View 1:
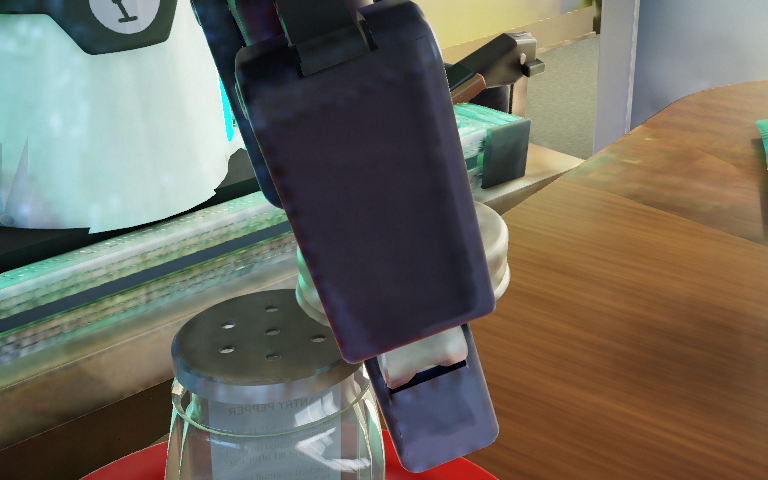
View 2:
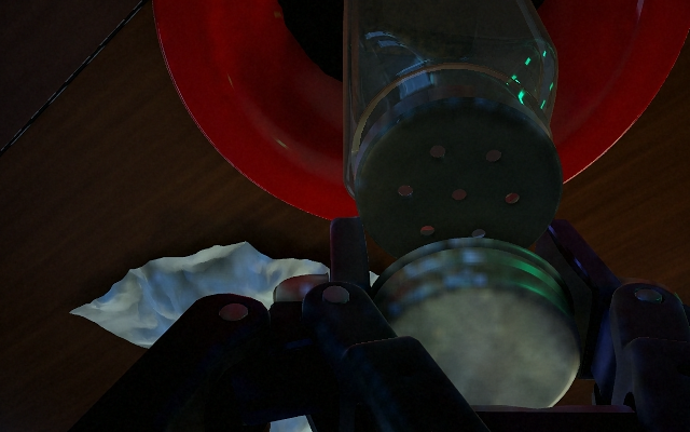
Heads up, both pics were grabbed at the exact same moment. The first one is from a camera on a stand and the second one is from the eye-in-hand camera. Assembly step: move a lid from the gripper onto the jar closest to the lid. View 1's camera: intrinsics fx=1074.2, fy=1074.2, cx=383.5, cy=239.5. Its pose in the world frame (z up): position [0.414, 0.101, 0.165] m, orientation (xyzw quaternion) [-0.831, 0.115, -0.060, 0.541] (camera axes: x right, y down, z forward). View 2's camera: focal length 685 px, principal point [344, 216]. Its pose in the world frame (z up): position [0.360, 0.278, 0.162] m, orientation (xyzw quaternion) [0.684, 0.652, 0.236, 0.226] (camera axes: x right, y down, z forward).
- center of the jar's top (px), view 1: [273, 330]
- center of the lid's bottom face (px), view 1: [403, 282]
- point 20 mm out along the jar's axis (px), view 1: [266, 244]
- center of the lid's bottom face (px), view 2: [467, 322]
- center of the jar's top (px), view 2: [459, 197]
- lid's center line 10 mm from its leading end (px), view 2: [474, 357]
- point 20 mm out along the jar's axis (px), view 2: [477, 266]
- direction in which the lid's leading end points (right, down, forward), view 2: [-0.01, -0.59, 0.81]
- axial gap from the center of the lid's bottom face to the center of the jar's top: 5.7 mm
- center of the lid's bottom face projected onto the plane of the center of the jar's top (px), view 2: [462, 303]
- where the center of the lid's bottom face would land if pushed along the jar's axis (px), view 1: [403, 305]
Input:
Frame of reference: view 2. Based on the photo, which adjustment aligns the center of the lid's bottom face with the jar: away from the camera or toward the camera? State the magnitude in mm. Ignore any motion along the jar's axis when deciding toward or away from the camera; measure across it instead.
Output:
29.3 mm toward
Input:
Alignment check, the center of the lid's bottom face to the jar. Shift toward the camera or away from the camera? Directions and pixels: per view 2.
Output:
toward
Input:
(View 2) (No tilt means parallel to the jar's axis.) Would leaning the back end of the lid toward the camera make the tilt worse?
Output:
Yes
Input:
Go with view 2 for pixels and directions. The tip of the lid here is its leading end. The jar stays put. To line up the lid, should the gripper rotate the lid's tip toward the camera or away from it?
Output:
Rotate the tip 2° toward the camera.
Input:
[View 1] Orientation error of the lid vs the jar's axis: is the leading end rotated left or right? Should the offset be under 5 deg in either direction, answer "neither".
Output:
neither
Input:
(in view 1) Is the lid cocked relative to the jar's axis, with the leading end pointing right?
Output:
yes
